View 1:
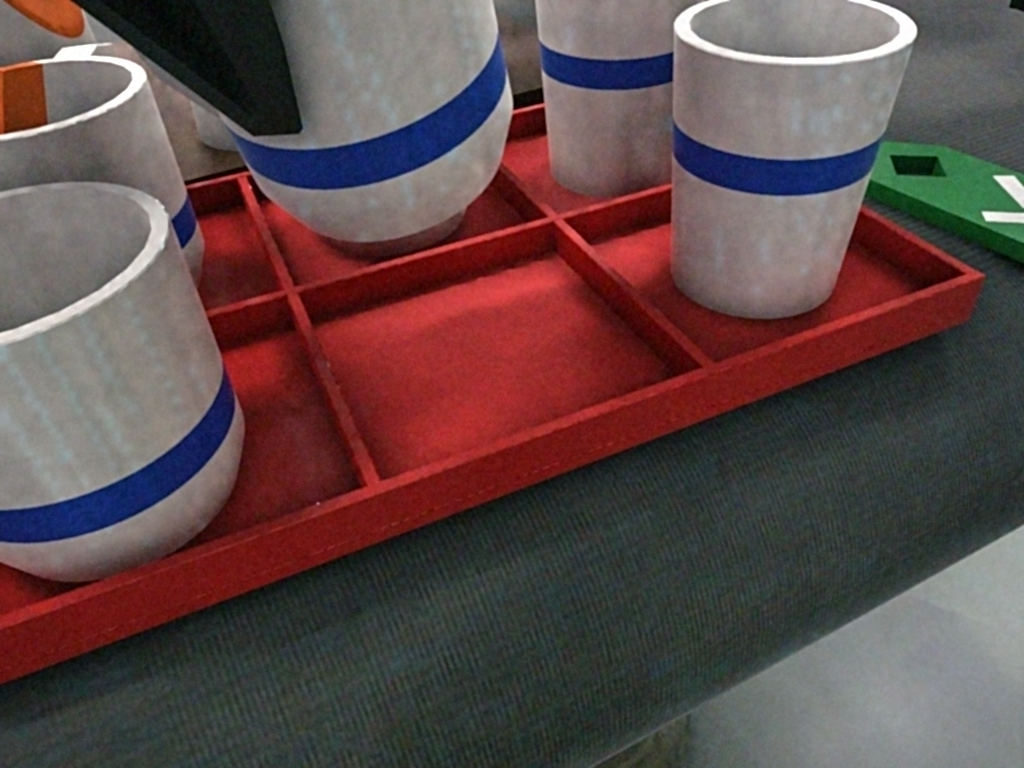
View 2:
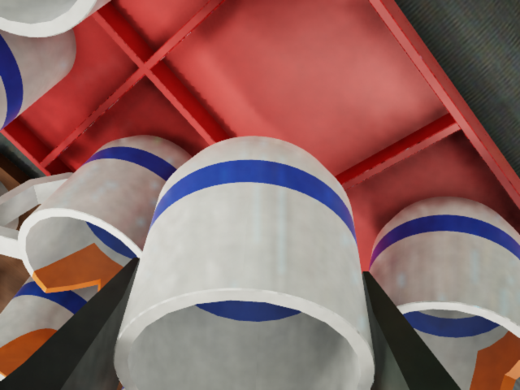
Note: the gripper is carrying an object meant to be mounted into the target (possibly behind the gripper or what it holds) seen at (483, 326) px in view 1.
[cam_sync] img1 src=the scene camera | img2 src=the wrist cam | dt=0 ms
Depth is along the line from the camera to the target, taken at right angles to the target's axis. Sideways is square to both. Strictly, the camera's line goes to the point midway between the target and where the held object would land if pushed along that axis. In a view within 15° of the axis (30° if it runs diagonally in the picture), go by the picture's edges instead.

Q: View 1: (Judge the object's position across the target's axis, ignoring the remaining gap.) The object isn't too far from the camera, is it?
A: Yes, it is.
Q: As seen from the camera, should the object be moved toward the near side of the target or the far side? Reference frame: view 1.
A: near
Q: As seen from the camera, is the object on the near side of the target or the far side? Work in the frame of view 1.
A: far
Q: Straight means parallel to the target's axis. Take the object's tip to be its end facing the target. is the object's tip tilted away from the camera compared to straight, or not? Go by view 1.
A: yes
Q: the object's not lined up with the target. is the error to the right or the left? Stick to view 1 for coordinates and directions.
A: to the left
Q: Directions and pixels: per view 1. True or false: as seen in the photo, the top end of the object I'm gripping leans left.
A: True
